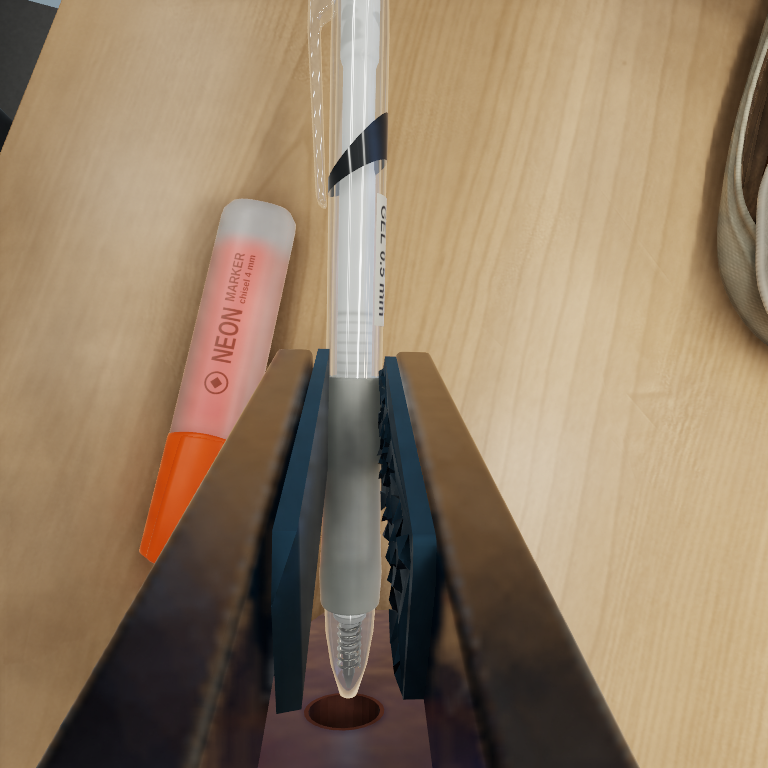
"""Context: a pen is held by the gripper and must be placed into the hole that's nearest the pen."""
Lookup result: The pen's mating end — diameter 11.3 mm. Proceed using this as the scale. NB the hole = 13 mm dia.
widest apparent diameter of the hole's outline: 72 px
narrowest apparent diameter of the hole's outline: 34 px
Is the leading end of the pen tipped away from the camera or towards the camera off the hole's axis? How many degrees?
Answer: 12° away
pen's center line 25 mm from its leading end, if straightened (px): (350, 553)
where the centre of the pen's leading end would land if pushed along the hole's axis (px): (348, 704)
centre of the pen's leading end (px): (348, 692)
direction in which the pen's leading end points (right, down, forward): [-0.02, 1.00, 0.07]
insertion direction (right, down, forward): [0.00, 0.99, -0.14]
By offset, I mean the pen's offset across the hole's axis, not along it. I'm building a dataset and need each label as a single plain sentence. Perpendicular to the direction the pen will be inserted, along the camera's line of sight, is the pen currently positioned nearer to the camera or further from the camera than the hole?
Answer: It is positioned further from the camera.
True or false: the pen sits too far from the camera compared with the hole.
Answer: True
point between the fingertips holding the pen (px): (353, 402)
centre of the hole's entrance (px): (344, 710)
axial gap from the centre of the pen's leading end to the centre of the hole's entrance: 2.1 mm
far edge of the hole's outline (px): (344, 694)
